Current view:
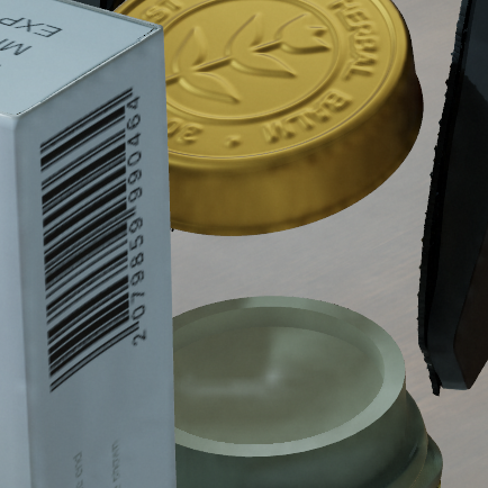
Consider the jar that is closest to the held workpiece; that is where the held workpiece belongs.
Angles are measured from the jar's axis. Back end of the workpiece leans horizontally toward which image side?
Left
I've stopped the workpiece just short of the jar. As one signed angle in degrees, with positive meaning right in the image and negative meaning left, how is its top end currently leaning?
-5°
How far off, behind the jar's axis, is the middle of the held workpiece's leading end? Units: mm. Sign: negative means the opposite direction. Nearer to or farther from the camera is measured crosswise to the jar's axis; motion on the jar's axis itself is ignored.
+0.2
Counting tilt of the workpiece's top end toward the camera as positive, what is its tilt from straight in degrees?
11°
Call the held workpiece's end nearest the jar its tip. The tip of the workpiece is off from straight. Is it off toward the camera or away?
away
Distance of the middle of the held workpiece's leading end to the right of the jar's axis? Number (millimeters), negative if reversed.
+0.8
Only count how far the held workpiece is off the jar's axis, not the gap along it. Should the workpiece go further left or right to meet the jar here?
left
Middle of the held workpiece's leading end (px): [254, 122]
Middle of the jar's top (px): [262, 373]
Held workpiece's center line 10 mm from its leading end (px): [243, 58]
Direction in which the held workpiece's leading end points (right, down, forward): [0.12, 0.74, 0.67]
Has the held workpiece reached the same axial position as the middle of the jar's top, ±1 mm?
No
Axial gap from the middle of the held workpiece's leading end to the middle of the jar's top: 35.6 mm
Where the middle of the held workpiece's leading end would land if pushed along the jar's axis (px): [268, 371]
